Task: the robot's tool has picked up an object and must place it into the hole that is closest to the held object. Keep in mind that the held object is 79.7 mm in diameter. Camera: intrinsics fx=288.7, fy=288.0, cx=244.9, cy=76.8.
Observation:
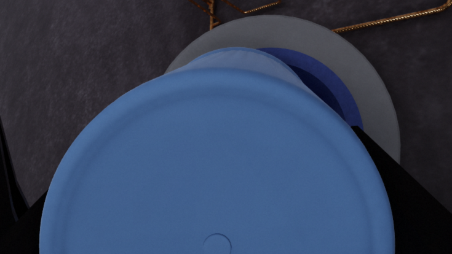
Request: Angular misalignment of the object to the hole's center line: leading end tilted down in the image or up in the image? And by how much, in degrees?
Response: up, 11°
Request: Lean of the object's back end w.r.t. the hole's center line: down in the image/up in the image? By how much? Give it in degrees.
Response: down, 11°
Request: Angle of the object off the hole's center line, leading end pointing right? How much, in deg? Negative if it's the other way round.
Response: 1
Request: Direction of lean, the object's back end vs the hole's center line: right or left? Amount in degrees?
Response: left, 1°
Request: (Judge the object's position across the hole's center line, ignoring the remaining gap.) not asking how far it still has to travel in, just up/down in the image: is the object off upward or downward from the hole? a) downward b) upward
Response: b
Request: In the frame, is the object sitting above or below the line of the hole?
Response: Above
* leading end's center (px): (236, 125)
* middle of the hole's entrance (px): (273, 136)
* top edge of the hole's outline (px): (272, 62)
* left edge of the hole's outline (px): (197, 136)
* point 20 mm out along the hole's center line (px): (278, 137)
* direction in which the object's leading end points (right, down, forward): [0.00, -0.01, 1.00]
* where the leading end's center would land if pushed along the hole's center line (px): (236, 125)
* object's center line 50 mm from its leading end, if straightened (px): (235, 124)
